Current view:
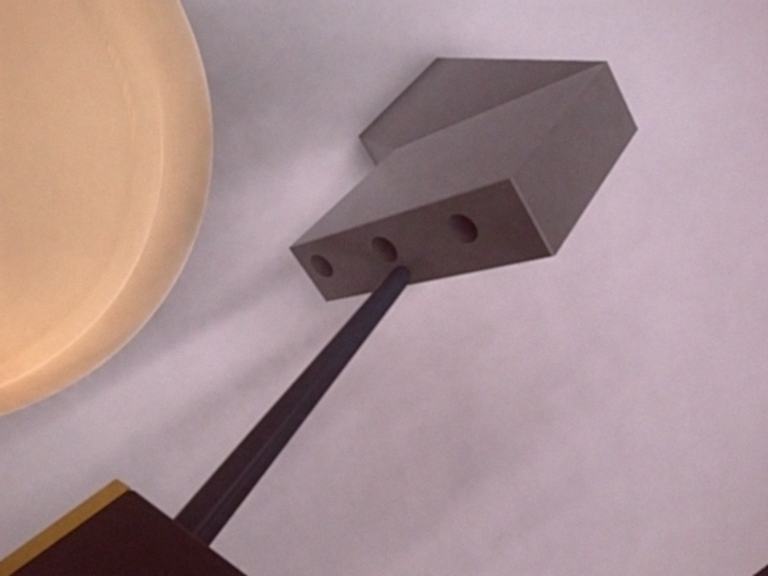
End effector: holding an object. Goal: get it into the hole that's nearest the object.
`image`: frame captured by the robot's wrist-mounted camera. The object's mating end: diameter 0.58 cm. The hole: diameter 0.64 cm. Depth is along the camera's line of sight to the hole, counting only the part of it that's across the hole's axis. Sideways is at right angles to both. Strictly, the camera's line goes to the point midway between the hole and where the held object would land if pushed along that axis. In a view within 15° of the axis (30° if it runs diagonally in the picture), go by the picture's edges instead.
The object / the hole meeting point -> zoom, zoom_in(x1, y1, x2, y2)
zoom_in(320, 170, 490, 340)
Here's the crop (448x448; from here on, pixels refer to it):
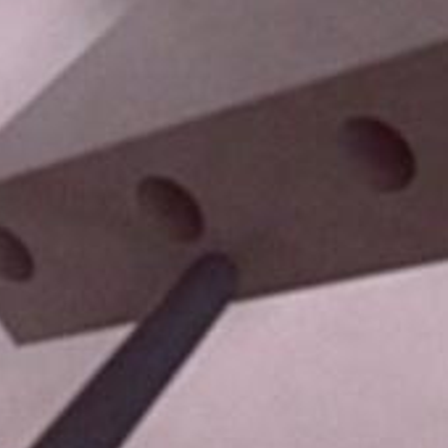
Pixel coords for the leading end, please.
(226, 263)
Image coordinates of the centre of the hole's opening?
(169, 209)
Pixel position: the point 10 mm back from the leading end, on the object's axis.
(157, 348)
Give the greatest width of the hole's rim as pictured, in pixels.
81
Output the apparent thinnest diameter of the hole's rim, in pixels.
52
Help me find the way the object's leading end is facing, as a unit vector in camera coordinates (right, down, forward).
[0.54, -0.65, 0.54]
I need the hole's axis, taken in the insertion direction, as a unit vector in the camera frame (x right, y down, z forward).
[0.53, -0.60, 0.60]
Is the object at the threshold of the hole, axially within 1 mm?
Yes
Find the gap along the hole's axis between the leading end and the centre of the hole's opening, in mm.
0.6
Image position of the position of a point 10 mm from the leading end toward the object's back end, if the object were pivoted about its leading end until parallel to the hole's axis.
(159, 341)
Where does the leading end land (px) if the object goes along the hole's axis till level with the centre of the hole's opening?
(230, 259)
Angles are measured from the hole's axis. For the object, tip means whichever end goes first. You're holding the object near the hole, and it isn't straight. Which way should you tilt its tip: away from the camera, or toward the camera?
away
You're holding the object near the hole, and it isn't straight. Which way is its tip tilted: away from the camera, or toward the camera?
toward
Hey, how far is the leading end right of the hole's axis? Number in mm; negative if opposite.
+6.2
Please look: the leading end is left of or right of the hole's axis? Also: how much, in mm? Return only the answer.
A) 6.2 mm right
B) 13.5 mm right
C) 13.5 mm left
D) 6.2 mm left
A
